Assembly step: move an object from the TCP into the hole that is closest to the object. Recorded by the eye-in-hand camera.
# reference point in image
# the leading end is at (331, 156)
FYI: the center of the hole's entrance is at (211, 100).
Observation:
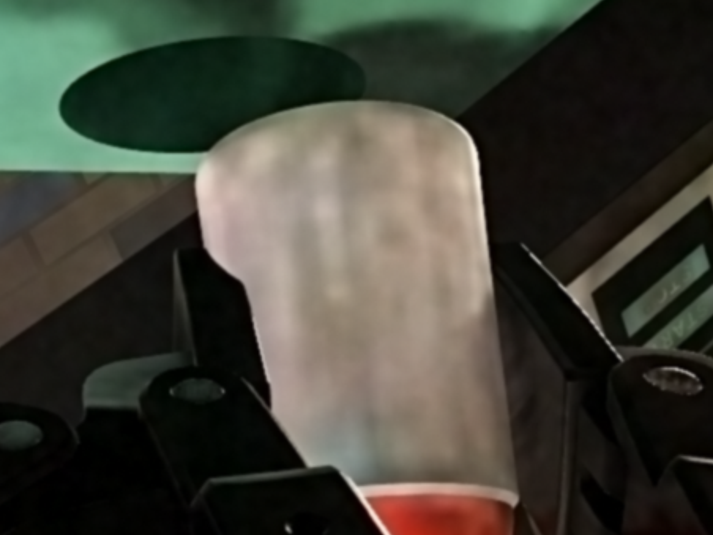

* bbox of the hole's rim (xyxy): [60, 36, 366, 153]
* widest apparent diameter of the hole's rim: 307 px
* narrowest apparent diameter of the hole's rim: 114 px
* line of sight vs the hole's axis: 68°
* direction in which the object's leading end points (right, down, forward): [-0.03, -0.89, 0.45]
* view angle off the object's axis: 66°
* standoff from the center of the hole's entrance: 5.9 mm
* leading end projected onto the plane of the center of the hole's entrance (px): (326, 114)
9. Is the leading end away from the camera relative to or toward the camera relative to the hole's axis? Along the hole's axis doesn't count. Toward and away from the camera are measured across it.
away
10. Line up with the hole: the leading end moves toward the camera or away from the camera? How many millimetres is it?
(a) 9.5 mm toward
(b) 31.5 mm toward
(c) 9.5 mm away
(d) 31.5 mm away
a
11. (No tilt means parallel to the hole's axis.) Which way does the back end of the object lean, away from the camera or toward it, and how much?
Toward the camera, 5 degrees.
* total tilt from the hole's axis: 5°
